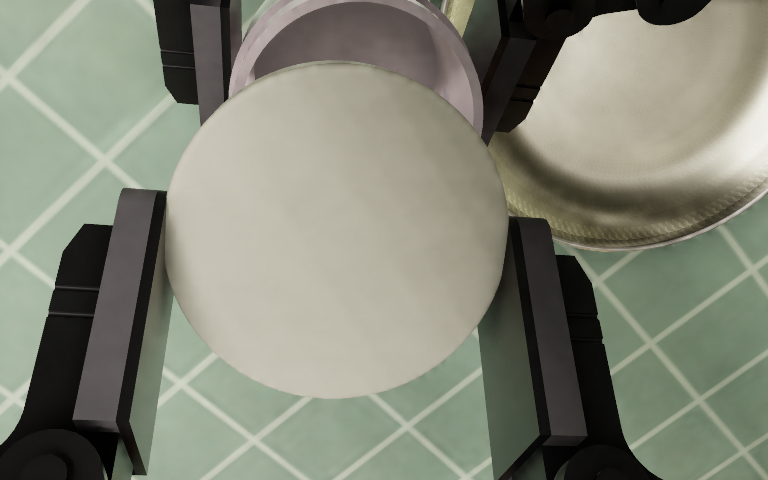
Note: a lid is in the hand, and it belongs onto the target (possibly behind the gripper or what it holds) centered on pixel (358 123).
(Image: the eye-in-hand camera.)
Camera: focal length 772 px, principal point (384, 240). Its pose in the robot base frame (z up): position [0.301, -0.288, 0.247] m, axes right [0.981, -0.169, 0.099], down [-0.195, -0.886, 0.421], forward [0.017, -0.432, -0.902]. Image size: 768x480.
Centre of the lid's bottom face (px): (335, 223)
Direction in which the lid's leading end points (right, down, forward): [-0.12, -0.26, 0.96]
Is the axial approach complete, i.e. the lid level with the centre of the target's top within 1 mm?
No
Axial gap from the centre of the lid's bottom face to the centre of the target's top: 16.1 mm
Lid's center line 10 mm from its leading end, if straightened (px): (338, 249)
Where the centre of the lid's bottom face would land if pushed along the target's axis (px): (332, 188)
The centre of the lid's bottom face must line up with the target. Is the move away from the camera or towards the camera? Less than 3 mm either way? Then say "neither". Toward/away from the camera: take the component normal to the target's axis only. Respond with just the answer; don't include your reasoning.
Towards
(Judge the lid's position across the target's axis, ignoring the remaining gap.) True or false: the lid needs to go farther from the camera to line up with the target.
False
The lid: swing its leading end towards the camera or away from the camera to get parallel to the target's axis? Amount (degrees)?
10° towards
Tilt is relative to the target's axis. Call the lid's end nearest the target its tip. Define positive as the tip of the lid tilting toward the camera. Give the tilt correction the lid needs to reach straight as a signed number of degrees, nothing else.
10
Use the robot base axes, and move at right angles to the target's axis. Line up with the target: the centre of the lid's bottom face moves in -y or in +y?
+y
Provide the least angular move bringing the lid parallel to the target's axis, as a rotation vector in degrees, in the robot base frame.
[9, -3, 0]
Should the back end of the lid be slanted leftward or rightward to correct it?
It should be slanted leftward.
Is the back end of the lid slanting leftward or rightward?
It slants rightward.
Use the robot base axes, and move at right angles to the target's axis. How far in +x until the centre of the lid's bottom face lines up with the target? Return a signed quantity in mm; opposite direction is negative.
7.1
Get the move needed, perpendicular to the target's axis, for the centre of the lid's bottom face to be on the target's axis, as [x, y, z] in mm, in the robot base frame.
[7.1, 11.3, 0.0]
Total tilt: 10°
